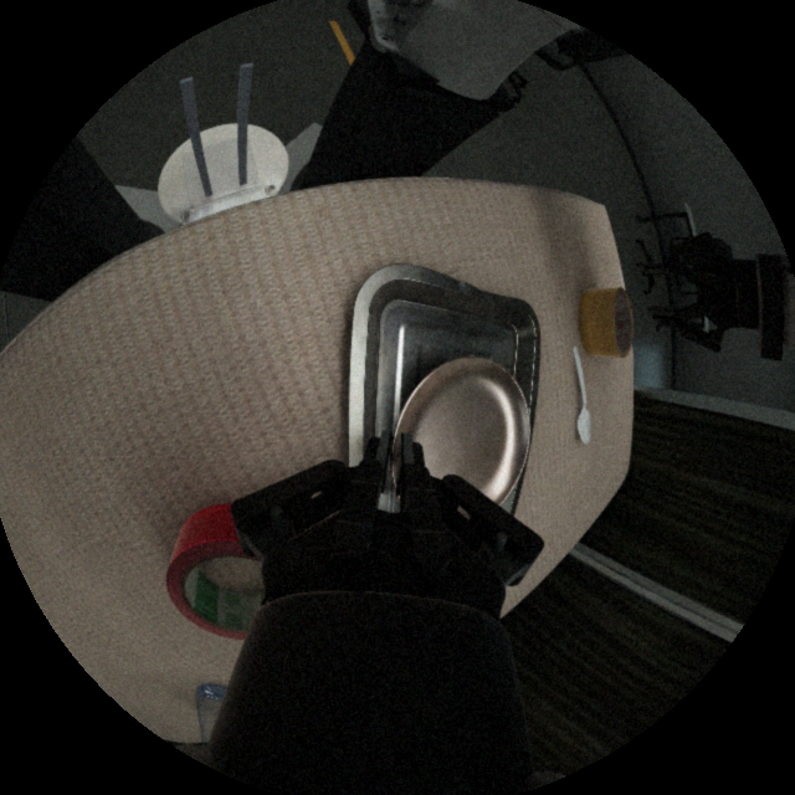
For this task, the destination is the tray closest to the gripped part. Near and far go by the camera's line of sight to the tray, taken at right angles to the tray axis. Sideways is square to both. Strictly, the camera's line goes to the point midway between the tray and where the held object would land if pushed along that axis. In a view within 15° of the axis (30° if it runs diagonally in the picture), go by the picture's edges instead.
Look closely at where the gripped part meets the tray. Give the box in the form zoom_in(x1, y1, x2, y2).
zoom_in(260, 170, 750, 660)
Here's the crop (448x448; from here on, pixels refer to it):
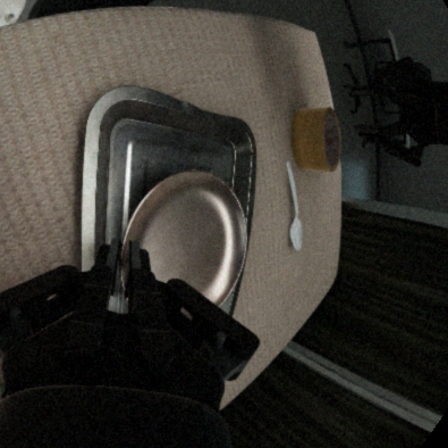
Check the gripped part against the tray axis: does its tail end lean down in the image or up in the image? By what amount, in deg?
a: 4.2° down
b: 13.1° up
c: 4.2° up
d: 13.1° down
c
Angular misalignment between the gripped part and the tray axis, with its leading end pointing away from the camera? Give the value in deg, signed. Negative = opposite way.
+2.3
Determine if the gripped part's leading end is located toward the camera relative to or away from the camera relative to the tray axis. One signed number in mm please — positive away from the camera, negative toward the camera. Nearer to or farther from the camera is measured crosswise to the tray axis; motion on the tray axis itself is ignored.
-1.4
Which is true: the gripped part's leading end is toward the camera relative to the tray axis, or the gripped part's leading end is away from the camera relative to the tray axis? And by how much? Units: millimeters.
1.4 mm toward
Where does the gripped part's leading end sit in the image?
(186, 252)
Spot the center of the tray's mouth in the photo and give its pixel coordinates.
(184, 249)
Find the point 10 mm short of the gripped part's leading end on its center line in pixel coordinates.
(193, 254)
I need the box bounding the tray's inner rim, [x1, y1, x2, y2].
[93, 97, 251, 375]
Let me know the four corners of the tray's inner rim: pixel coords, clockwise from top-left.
(103, 97), (251, 132), (223, 332), (93, 375)
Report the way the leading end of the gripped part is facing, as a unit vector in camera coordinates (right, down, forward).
[-0.44, -0.07, 0.90]
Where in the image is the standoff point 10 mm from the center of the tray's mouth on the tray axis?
(191, 253)
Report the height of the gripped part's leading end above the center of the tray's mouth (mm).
5.2
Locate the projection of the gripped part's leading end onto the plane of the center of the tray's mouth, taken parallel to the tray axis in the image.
(182, 250)
